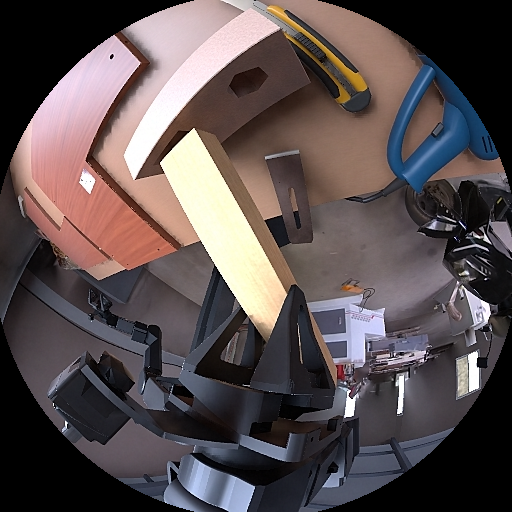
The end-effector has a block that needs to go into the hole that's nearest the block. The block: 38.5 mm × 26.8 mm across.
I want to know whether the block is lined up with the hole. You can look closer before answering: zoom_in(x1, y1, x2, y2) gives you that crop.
zoom_in(70, 40, 360, 330)
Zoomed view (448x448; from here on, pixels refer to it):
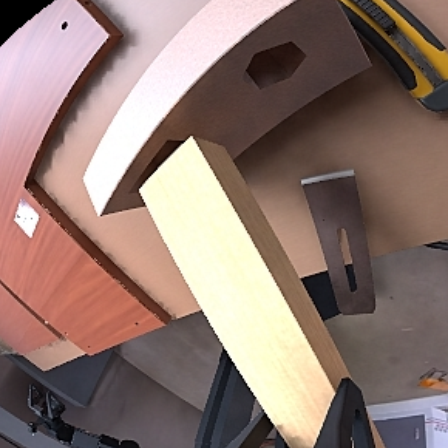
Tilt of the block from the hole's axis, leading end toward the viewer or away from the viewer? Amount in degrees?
1 deg away
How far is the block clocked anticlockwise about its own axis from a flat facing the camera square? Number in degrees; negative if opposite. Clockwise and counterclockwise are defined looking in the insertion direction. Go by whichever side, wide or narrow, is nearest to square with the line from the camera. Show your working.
Across its leading end, its midline runs from (156, 189) to (209, 140)
Square to the camera, that would run from (146, 186) to (216, 147)
So it's rolled about 30° anticlockwise
Answer: 30
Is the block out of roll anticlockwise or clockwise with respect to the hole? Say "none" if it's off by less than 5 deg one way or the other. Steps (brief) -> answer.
Across its leading end, its midline runs from (156, 189) to (209, 140)
Matched to the hole, that would run from (161, 189) to (205, 139)
So it's rolled about 9° clockwise
Answer: clockwise
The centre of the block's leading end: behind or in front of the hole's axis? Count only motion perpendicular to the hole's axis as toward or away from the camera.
in front
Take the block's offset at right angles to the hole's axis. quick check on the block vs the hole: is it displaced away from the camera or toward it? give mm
toward the camera, 16.1 mm
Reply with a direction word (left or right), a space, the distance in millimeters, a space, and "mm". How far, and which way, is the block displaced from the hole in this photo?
right 6.2 mm
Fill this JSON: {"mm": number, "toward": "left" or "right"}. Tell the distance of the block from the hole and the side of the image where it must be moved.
{"mm": 6.2, "toward": "left"}
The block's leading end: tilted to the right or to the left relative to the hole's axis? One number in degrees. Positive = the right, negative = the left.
0
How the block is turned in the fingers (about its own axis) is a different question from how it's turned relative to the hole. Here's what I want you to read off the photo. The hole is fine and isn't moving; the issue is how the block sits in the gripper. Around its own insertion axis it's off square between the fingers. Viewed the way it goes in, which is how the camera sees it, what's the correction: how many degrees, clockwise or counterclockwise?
9 degrees counterclockwise
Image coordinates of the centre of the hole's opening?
(167, 167)
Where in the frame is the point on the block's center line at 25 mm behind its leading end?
(202, 205)
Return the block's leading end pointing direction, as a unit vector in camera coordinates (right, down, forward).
[-0.48, -0.85, -0.20]
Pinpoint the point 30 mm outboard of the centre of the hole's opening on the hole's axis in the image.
(190, 209)
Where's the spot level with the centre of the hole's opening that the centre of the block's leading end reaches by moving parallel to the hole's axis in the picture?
(171, 149)
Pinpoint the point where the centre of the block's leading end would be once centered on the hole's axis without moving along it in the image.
(176, 183)
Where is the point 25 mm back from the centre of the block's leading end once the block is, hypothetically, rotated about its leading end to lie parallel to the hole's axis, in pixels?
(202, 205)
